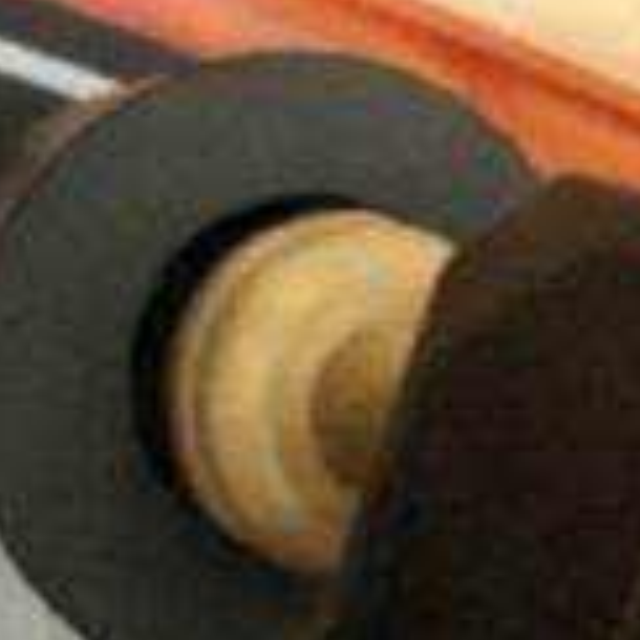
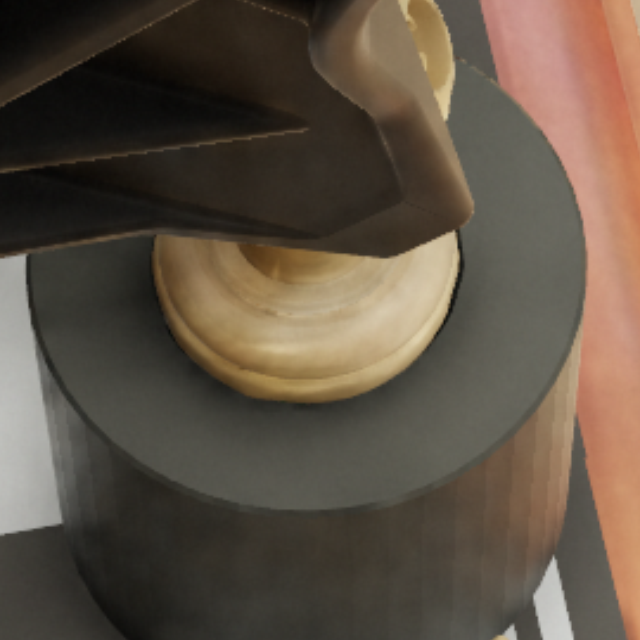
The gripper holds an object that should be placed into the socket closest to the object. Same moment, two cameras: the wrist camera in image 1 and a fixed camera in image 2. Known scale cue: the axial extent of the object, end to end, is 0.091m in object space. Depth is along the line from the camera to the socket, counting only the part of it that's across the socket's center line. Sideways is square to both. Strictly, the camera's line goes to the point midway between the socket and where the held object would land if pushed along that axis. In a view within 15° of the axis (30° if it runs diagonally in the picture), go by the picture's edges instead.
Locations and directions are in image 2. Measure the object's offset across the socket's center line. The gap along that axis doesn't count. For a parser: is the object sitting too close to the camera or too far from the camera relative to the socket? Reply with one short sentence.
It is too close to the camera.
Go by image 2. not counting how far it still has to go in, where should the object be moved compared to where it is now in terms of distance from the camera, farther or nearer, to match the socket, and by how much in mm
farther, 2 mm
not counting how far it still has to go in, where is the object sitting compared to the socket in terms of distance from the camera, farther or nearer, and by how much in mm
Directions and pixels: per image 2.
nearer, 2 mm
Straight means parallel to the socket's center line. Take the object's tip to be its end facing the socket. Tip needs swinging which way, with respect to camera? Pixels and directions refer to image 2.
Toward the camera.
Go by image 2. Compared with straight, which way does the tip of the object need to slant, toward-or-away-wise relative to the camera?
Toward the camera
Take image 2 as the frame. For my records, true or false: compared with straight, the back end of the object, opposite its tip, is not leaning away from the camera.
True
